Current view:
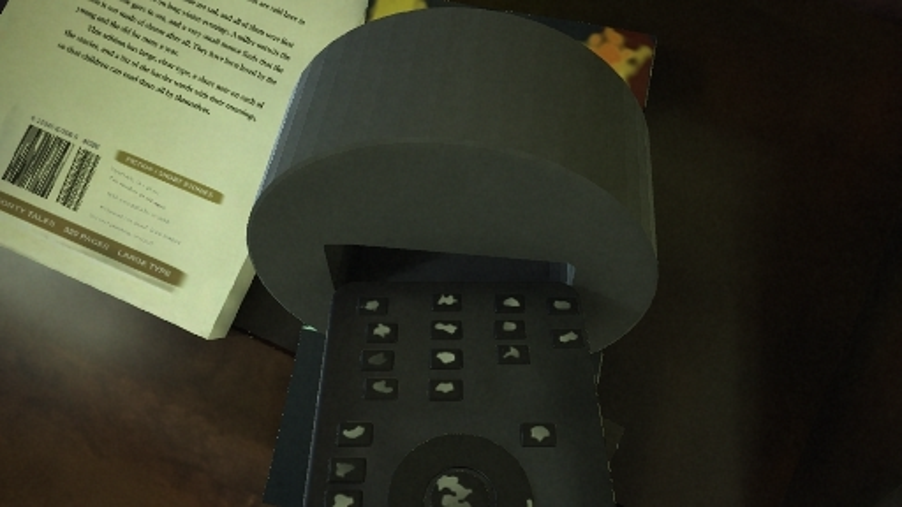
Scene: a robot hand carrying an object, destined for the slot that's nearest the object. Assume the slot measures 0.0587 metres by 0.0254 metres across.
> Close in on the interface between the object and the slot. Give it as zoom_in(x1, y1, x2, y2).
zoom_in(210, 87, 630, 507)
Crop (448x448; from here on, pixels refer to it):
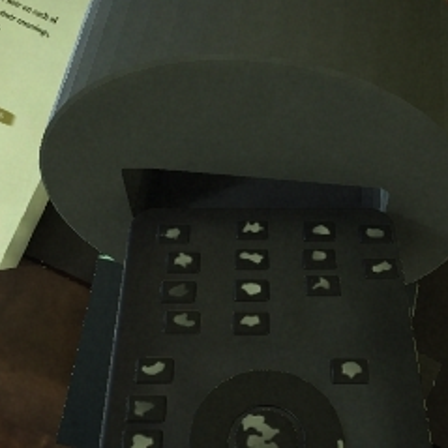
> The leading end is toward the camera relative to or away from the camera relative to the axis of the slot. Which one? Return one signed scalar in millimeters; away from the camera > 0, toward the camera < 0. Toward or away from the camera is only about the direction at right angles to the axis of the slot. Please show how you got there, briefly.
Leading end at [261, 237], slot at [253, 209]
Gap along the axis ≈ 4.2 mm
Pushed straight in, it lands at [263, 222]
Its miss has a component of 11.2 px away from the camera
Scale that way ≈ 2.33 px/mm
Offset = 11.2 / 2.33 = 4.8 mm
Final answer: +4.8
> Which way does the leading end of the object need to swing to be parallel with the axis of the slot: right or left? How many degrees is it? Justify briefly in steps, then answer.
Leading end at [261, 237]
30 mm back along its center line: [263, 352]
If it were straight, that would be at [246, 360]
The difference has a component of 15.5 px right
At about 4.85 px/mm, that's 15.5 / 4.85 = 3.2 mm
Its rear end leans asin(3.2 / 30) = 6° that way, so its leading end points left
Final answer: right, 6°
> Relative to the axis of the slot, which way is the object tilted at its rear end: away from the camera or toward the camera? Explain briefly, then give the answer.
If it were straight, the object would be seen about 59° from end-on
It's seen about 51° from end-on
Its rear end leans 59 - 51 = 8° toward the camera, so its leading end points away from the camera
Final answer: toward
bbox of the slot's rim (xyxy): [119, 165, 390, 249]
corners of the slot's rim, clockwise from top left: [119, 165], [390, 188], [376, 249], [135, 227]
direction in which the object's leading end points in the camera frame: [-0.01, -0.73, 0.68]
